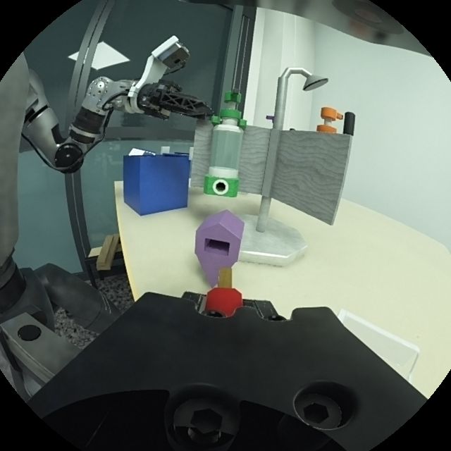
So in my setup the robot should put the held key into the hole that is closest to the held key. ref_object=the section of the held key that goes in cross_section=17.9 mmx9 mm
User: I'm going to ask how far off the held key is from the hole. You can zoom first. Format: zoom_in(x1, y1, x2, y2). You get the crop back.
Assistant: zoom_in(180, 180, 320, 320)
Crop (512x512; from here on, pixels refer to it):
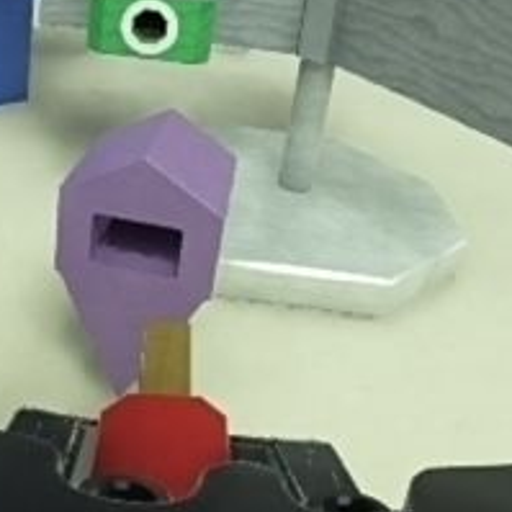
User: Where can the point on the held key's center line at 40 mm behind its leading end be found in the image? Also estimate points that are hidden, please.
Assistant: (161, 460)
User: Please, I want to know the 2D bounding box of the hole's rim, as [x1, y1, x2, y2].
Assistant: [88, 212, 184, 279]
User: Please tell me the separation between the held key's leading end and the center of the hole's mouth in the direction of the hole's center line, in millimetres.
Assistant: 33.5 mm
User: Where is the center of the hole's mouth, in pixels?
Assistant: (135, 246)
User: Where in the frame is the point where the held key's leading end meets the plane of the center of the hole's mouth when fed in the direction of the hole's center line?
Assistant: (191, 246)
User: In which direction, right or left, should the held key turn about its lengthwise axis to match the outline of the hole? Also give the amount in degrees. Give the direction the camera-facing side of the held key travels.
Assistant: right, 6°
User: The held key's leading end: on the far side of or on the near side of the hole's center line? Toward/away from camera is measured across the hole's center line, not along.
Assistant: near side
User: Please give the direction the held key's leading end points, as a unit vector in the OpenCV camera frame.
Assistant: [0.03, -0.32, 0.95]
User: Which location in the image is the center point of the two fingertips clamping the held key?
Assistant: (161, 442)
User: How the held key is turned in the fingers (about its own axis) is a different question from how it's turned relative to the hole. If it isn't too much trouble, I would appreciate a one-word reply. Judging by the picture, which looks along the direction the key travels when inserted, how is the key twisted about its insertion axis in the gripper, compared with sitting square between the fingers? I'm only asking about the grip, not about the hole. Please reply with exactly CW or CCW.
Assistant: CCW
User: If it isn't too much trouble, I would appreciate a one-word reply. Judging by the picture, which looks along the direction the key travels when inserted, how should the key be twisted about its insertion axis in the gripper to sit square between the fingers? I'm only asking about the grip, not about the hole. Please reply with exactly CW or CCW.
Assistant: CW
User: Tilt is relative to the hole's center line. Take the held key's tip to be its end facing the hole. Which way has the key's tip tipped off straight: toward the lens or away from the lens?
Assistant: Away from the lens, by 5°.
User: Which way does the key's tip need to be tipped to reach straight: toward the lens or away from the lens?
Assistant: Toward the lens, by 5°.
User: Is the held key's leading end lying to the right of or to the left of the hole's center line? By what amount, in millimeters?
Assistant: right, 13.2 mm
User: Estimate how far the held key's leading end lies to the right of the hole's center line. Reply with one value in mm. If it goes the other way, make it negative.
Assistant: 13.2
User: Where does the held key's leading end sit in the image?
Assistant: (168, 323)
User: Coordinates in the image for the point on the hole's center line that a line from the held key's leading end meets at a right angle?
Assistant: (101, 320)
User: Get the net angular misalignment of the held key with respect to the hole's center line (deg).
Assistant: 8°
